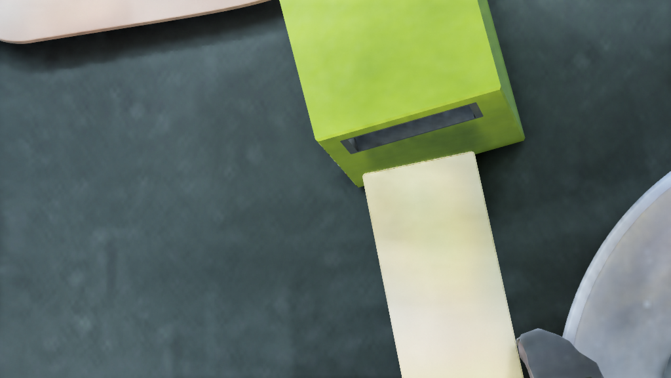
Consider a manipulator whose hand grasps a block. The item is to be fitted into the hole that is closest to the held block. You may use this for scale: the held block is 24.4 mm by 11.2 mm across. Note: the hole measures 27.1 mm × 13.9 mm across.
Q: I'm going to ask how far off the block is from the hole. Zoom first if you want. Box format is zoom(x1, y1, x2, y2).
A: zoom(230, 8, 600, 378)
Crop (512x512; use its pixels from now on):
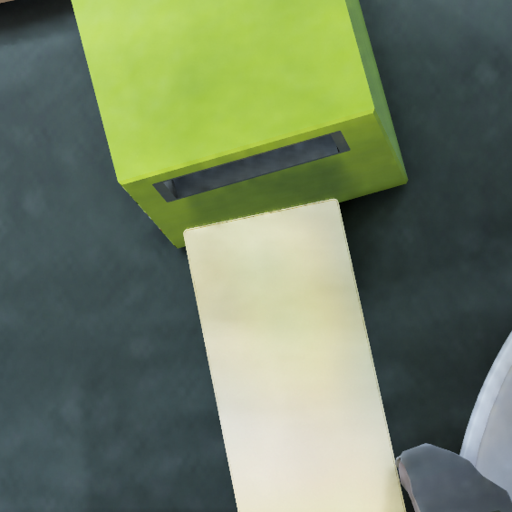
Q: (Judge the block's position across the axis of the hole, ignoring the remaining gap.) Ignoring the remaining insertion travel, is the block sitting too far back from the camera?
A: No.
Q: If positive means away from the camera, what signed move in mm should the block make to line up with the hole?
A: +3.4 mm
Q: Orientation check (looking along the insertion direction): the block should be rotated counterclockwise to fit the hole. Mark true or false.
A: True
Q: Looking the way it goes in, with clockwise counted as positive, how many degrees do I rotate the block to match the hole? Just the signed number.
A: -5.6
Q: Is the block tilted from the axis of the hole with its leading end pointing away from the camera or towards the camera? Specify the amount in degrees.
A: away, 13.2 degrees
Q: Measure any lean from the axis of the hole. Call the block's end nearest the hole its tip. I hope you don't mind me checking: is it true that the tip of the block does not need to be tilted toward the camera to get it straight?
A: No
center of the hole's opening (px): (252, 167)
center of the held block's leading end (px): (262, 228)
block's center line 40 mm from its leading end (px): (311, 464)
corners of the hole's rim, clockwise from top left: (163, 182), (330, 134), (340, 152), (176, 198)
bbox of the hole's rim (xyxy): [163, 134, 340, 198]
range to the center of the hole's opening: 57.1 cm
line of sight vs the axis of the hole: 77.3 degrees
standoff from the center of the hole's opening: 10.6 mm
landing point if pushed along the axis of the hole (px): (245, 163)
